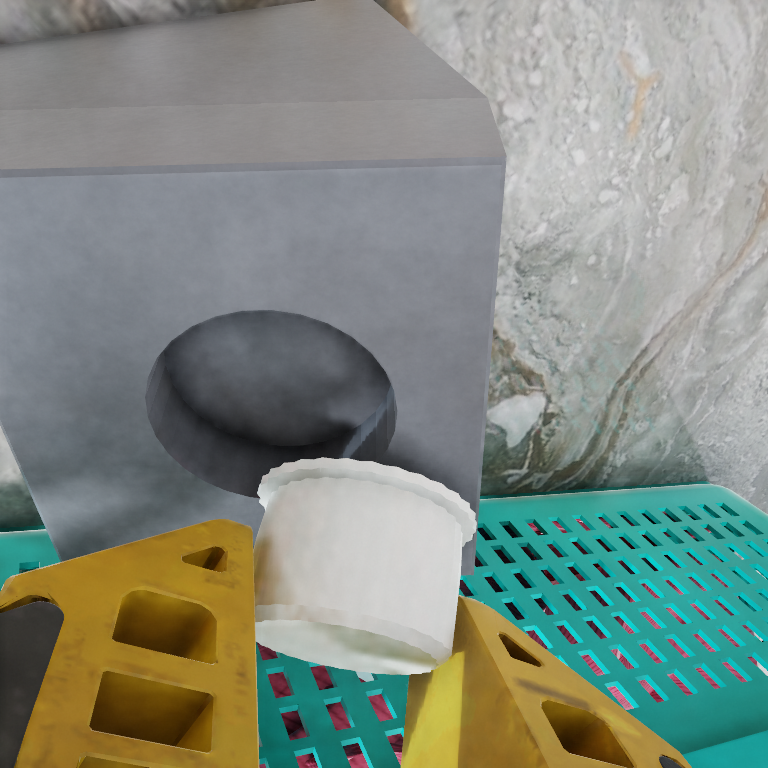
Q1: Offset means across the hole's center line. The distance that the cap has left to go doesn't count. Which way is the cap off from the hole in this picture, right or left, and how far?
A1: Right, 15.0 mm
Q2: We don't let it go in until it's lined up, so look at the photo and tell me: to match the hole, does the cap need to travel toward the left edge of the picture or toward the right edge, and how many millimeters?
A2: Toward the left edge, 15.0 mm
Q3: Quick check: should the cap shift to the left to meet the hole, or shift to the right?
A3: It should shift to the left.
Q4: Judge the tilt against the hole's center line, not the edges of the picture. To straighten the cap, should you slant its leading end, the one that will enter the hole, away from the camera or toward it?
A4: away
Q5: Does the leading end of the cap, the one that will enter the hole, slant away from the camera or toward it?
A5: toward
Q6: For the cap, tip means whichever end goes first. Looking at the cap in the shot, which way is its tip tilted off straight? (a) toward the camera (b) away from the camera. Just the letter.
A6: a
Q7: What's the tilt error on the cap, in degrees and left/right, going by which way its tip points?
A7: 7.6° right
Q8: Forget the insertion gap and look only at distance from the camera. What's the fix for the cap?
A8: Move it toward the camera.
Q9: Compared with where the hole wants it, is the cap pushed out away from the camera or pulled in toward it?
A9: Pushed out
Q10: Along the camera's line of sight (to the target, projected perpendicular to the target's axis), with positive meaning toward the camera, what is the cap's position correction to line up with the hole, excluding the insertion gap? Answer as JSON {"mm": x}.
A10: {"mm": 11.6}
